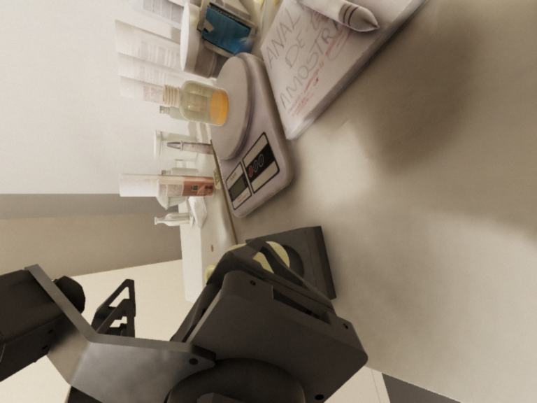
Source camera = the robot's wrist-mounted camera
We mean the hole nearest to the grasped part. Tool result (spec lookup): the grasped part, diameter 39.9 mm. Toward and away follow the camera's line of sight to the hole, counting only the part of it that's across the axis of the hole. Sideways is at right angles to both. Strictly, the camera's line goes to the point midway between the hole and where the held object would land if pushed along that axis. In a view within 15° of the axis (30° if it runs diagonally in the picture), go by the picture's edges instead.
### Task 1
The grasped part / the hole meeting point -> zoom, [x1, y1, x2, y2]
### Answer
[210, 220, 310, 320]
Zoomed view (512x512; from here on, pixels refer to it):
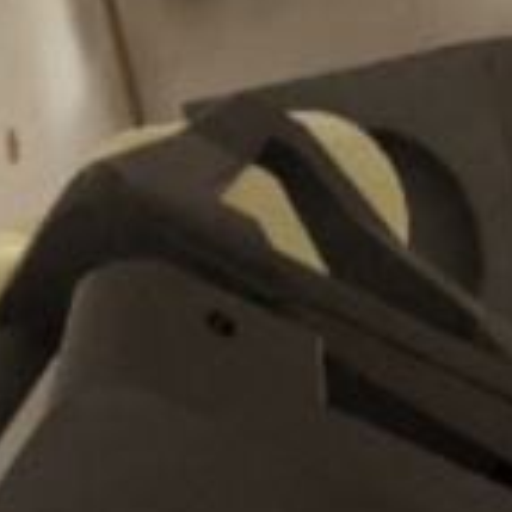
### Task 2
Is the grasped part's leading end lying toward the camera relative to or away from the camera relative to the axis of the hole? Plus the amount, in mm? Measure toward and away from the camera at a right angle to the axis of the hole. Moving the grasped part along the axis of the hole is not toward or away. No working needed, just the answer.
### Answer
Away, 6.0 mm
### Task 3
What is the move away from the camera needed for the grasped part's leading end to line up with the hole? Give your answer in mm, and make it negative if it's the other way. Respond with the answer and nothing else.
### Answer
-6.0
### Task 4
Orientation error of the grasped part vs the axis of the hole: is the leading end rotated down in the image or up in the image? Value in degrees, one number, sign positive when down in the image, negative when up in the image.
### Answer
+1
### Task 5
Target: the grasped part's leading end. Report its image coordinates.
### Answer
[320, 217]
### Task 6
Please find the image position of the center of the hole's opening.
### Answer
[375, 246]
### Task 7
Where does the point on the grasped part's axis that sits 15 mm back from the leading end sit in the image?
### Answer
[273, 229]
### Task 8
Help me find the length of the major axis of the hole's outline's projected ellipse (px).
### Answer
246 px
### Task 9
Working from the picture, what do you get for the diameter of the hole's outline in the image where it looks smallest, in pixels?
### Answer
196 px
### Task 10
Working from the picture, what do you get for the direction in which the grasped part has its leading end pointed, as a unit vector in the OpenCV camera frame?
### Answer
[0.57, 0.10, 0.82]
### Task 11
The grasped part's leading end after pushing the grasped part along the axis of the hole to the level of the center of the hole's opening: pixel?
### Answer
[337, 212]
